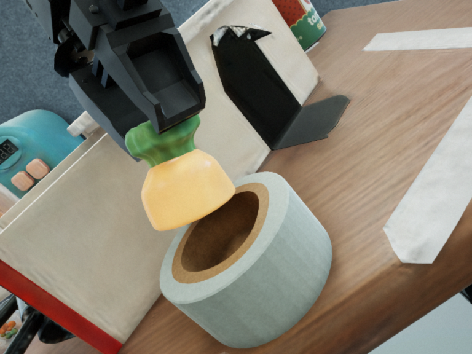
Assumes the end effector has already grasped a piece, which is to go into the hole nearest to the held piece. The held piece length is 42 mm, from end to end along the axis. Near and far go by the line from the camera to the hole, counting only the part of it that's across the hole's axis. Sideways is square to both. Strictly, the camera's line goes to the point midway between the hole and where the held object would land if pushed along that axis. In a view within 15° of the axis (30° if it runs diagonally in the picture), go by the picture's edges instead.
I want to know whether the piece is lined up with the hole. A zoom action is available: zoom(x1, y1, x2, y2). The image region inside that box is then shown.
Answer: zoom(90, 100, 340, 350)
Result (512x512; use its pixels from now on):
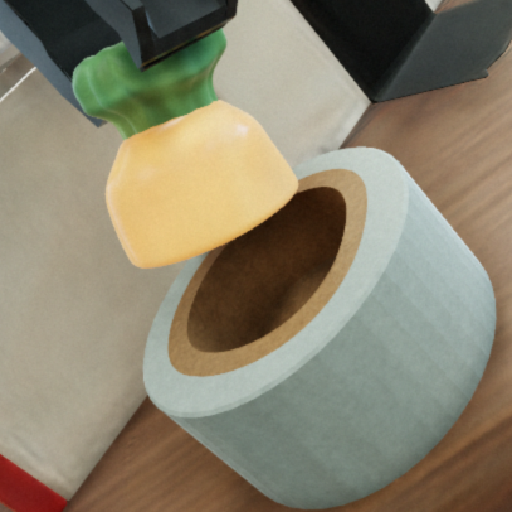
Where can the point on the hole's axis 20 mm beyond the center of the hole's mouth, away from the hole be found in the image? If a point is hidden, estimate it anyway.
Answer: [200, 197]
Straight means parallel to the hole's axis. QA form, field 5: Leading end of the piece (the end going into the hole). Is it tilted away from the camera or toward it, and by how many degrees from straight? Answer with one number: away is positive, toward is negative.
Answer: -10°
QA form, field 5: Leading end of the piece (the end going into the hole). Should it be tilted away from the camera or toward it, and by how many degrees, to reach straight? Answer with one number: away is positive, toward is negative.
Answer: 10°
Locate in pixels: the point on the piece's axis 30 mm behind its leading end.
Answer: [157, 95]
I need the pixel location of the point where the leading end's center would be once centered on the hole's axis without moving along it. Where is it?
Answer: [239, 237]
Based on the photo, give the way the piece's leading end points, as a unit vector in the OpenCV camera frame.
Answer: [0.41, 0.90, 0.17]
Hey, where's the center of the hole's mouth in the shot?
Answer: [266, 264]
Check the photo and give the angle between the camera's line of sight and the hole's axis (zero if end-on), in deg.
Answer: 63°
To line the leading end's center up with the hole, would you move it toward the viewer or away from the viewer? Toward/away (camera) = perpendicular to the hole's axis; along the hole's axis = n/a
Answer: toward
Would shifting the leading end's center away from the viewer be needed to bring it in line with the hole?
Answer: no
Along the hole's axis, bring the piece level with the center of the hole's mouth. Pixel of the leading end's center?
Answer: [244, 249]
